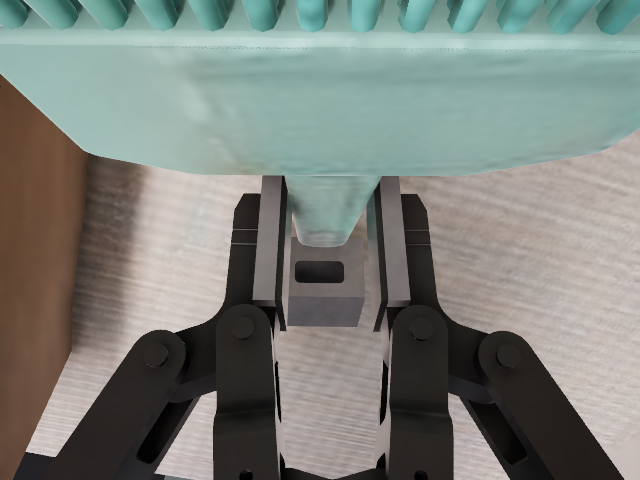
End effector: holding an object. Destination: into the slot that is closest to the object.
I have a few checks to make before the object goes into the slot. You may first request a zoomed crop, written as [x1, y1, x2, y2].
[140, 60, 440, 360]
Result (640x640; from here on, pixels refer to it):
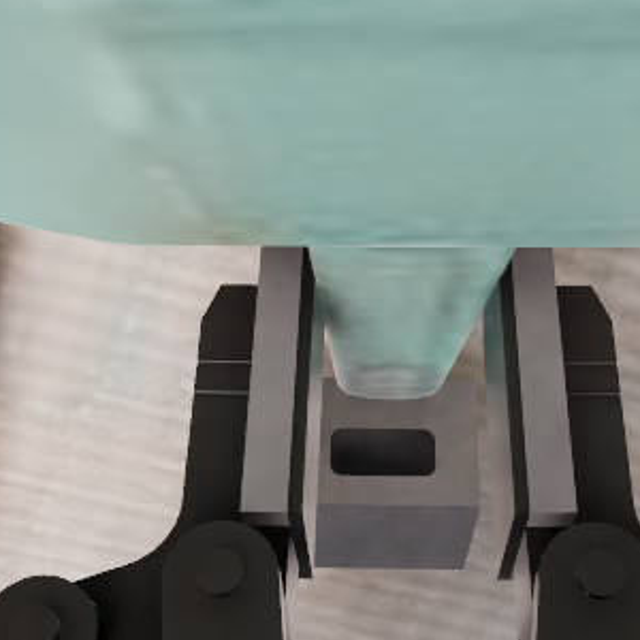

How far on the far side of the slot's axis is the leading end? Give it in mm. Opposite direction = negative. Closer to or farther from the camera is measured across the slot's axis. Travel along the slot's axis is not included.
0.1

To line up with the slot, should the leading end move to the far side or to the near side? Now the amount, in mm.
near side, 0.1 mm

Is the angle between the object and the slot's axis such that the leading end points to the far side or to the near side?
far side

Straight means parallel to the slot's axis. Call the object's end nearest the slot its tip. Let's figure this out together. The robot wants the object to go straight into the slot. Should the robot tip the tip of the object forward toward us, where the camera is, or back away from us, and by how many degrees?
Forward toward us, 16 degrees.

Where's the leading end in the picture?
(389,375)

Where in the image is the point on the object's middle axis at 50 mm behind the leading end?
(401,288)

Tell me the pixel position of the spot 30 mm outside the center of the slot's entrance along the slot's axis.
(388,378)

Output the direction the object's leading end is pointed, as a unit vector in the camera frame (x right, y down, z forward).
[-0.03, 0.22, 0.97]

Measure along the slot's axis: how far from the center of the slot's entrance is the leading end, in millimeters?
30.7 mm

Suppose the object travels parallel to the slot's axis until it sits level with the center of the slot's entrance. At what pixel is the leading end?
(383,451)

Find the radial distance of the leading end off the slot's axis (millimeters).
0.1 mm
